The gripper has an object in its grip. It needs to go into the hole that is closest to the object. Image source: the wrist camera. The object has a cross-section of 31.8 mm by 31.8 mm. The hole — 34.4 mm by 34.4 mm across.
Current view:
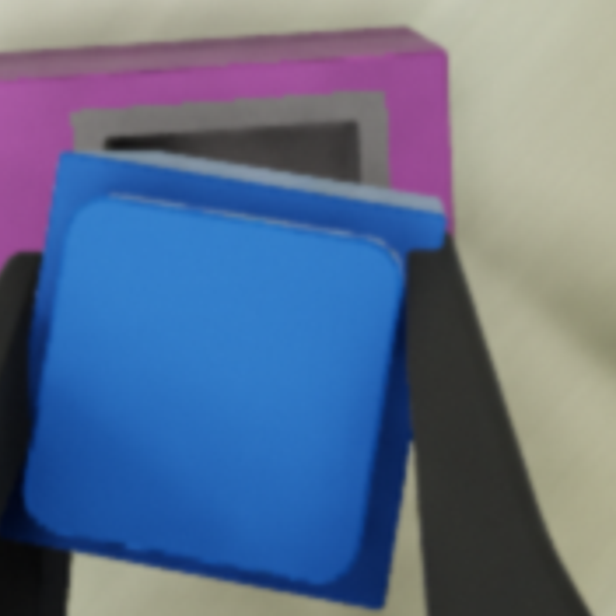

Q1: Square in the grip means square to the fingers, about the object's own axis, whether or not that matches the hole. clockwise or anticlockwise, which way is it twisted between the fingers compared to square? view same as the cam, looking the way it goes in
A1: clockwise
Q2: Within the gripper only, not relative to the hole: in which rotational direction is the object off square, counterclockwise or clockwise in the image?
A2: Clockwise
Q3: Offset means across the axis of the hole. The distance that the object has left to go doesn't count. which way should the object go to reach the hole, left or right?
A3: left
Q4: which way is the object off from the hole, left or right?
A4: right
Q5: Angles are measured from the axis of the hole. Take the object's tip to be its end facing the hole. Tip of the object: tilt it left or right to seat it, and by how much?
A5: Left by 10°
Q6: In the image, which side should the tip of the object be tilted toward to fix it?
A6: Left
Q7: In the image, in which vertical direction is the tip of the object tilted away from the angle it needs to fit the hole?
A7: Down
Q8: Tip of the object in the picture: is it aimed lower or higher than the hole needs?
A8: lower
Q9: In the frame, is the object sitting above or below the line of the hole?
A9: Above
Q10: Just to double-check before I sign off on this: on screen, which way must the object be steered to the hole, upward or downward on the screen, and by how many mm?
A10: Downward, 3.2 mm
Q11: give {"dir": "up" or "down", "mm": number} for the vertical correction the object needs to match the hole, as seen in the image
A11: {"dir": "down", "mm": 3.2}
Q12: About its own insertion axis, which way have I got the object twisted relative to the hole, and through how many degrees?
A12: Clockwise, through 12 degrees.
